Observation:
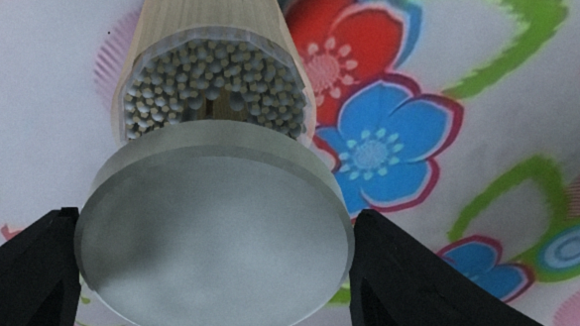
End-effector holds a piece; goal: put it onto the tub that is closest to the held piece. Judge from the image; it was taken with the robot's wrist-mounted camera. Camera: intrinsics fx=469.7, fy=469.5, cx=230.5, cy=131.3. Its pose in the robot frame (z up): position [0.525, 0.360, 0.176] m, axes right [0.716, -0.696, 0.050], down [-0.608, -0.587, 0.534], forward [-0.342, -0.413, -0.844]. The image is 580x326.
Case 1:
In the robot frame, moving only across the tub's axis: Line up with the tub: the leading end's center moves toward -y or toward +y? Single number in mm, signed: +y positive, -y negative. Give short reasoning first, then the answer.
Move to the right ≈ 0.5 mm, along [0.73, -0.69, 0.00]
Move further from the camera ≈ -7.1 mm, along [-0.69, -0.73, 0.00]
y: 0.5 × -0.69 + -7.1 × -0.73 = 4.8 mm
Final answer: 4.8
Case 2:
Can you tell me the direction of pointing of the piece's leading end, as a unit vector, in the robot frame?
[0.03, -0.01, -1.00]
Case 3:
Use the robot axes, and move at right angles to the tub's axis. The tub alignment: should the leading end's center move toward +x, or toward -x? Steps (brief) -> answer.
Move to the right ≈ 0.5 mm, along [0.73, -0.69, 0.00]
Move further from the camera ≈ -7.1 mm, along [-0.69, -0.73, 0.00]
x: 0.5 × 0.73 + -7.1 × -0.69 = 5.3 mm
Final answer: +x
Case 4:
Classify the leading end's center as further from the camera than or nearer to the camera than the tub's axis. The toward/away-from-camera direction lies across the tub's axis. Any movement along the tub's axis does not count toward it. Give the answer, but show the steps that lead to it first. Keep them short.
Leading end at (216, 229), tub at (214, 125)
Gap along the axis ≈ 30.8 mm
Pushed straight on, it lands at (213, 147)
Its miss has a component of 22.6 px further from the camera
Scale that way ≈ 3.19 px/mm
Offset = 22.6 / 3.19 = 7.1 mm
Final answer: Further
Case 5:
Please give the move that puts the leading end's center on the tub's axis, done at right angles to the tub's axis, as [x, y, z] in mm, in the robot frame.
[5.3, 4.8, 0.0]
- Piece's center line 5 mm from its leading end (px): (216, 247)
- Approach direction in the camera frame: [-0.05, -0.53, 0.84]
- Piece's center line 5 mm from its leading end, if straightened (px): (217, 246)
